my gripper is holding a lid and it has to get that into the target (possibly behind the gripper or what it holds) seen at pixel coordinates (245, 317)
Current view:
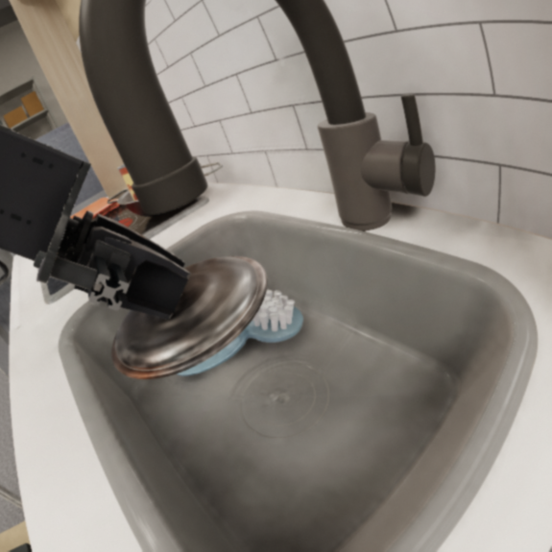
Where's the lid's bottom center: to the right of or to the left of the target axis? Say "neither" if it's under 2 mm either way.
Left
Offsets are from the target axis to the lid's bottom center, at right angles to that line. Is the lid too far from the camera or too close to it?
Too far from the camera, by 18.1 mm.
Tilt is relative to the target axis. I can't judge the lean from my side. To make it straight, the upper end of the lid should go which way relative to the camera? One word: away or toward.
toward
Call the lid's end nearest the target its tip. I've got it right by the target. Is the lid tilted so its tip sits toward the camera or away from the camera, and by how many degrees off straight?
Tip toward the camera, 5°
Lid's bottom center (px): (185, 310)
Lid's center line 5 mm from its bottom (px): (180, 303)
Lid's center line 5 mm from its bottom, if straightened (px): (181, 303)
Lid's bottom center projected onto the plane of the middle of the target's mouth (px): (189, 319)
